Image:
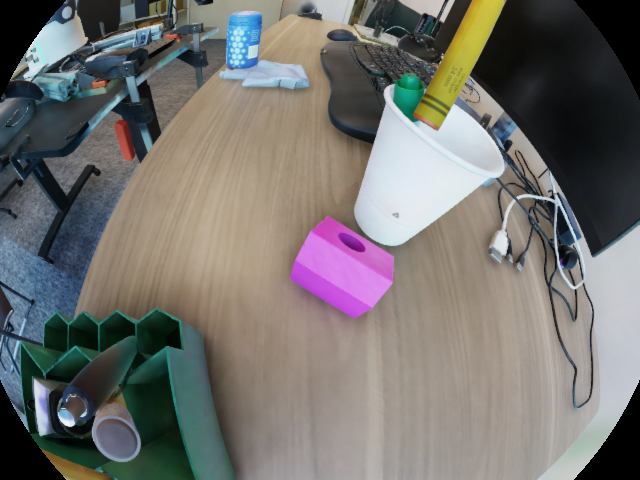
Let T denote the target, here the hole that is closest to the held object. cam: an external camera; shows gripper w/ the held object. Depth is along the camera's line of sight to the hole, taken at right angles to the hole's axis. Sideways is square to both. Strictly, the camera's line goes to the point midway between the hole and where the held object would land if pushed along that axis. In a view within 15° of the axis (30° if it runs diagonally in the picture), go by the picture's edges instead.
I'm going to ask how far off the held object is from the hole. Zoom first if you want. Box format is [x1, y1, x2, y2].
[270, 0, 610, 340]
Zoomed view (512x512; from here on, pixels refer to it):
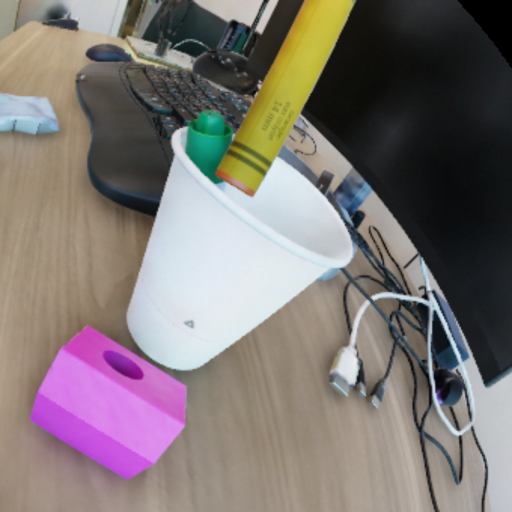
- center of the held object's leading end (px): (233, 186)
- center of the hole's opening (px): (123, 364)
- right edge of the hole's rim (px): (143, 377)
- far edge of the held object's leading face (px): (233, 186)
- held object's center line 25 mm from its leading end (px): (265, 128)
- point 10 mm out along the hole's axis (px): (136, 344)
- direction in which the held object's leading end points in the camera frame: [-0.37, 0.72, 0.58]
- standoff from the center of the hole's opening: 80.5 mm
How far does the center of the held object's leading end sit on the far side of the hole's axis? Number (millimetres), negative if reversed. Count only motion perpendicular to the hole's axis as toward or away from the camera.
-3.0
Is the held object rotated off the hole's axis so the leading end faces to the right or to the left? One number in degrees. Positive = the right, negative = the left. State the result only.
+0.1
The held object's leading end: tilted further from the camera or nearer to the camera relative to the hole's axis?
further
